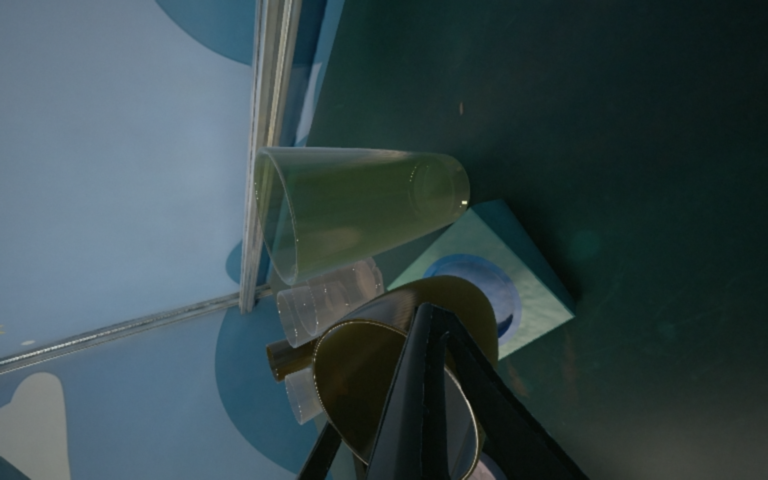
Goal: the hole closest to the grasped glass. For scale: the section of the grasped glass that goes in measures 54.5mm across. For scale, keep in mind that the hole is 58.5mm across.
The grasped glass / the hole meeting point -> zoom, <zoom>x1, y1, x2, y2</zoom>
<zoom>330, 170, 610, 450</zoom>
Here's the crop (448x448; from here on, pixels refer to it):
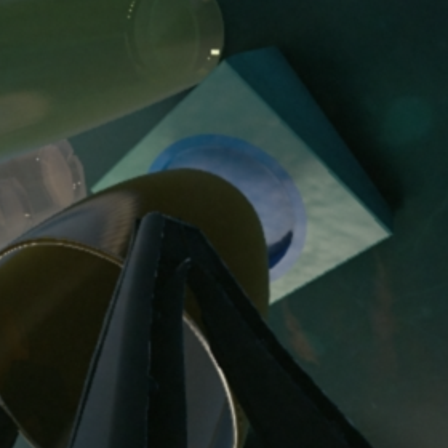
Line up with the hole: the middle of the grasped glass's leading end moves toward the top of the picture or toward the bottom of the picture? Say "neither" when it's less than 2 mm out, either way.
Down
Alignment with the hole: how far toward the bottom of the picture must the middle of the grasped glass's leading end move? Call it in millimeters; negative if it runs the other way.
5.5
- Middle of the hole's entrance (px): [218, 213]
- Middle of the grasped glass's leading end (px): [197, 228]
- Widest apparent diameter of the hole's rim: 150 px
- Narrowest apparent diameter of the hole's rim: 124 px
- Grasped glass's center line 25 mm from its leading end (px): [171, 263]
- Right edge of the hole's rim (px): [293, 231]
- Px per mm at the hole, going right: 2.5
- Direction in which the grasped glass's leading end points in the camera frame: [0.51, -0.26, 0.82]
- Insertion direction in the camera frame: [0.51, -0.23, 0.83]
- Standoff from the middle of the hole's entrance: 27.0 mm
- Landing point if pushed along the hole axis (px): [219, 201]
